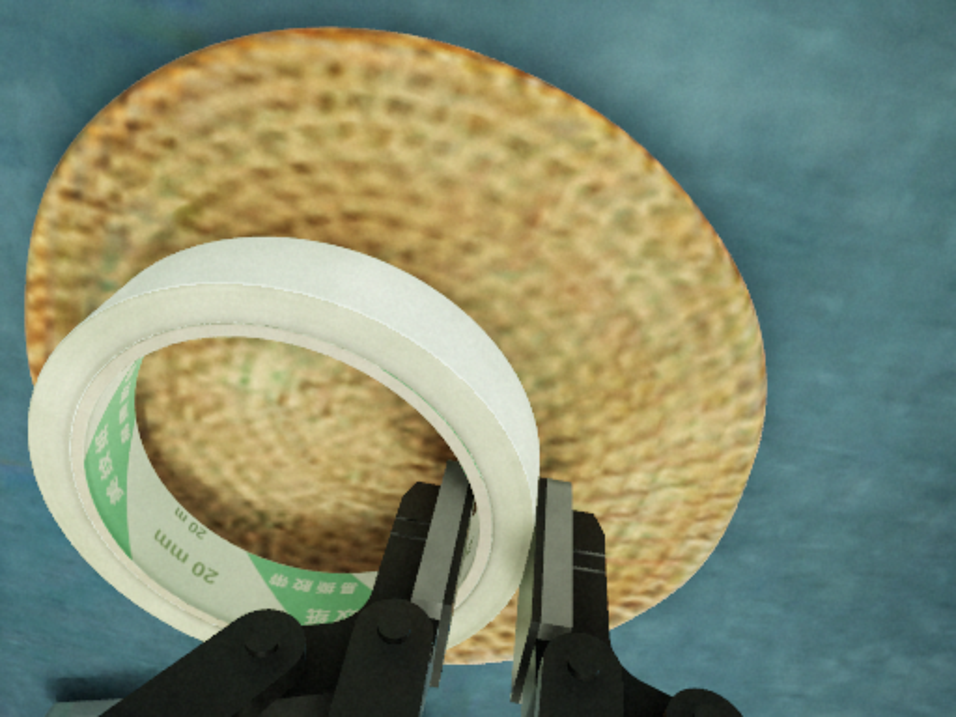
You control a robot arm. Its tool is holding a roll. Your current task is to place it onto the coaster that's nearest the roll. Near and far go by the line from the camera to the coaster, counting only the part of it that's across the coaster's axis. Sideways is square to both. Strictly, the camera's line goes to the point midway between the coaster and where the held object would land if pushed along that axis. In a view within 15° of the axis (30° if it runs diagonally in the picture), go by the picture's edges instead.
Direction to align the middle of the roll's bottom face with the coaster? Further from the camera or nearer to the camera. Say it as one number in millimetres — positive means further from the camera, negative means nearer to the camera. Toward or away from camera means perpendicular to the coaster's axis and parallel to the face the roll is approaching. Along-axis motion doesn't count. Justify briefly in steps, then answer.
Leading end at (309, 446), coaster at (373, 431)
Gap along the axis ≈ 4.3 mm
Pushed straight on, it lands at (316, 434)
Its miss has a component of 26.2 px further from the camera
Scale that way ≈ 3.49 px/mm
Offset = 26.2 / 3.49 = 7.5 mm
Final answer: -7.5
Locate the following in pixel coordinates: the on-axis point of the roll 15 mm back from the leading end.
(286, 493)
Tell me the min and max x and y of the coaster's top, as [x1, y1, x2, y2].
[22, 33, 759, 666]
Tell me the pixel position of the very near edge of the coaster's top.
(545, 84)
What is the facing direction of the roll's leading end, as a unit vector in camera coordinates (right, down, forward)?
[0.12, -0.52, 0.84]
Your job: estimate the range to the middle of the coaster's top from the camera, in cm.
16.6 cm
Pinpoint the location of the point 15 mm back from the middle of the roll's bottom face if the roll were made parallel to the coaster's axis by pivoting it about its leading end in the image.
(285, 493)
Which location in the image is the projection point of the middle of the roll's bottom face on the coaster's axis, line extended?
(368, 443)
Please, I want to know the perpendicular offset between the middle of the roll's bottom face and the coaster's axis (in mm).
13.4 mm
